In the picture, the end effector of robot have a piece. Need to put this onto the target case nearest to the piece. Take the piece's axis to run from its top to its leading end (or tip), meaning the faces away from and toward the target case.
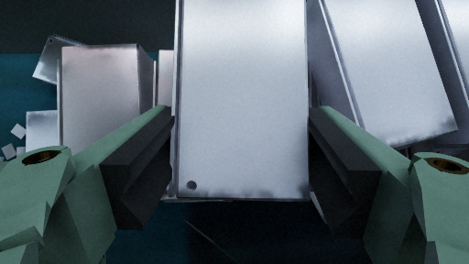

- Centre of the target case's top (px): (274, 98)
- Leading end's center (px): (241, 94)
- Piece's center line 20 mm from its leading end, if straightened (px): (243, 84)
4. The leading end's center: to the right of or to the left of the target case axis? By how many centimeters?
2.41 cm left
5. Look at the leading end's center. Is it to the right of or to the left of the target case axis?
Left
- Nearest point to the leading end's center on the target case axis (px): (286, 86)
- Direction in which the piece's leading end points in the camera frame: [0.06, 0.09, 0.99]
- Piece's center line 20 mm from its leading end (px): (240, 83)
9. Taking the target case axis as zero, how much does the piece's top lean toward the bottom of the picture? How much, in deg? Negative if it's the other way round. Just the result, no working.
-1
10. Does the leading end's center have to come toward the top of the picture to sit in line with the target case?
Yes
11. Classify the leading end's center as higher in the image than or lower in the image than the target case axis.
Lower
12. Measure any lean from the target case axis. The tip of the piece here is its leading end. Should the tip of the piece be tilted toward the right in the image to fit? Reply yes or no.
no
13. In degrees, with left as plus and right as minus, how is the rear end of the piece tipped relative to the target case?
+5°
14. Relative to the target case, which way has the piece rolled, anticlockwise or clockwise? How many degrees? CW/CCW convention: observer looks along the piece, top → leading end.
0°
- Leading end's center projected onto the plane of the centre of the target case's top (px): (238, 105)
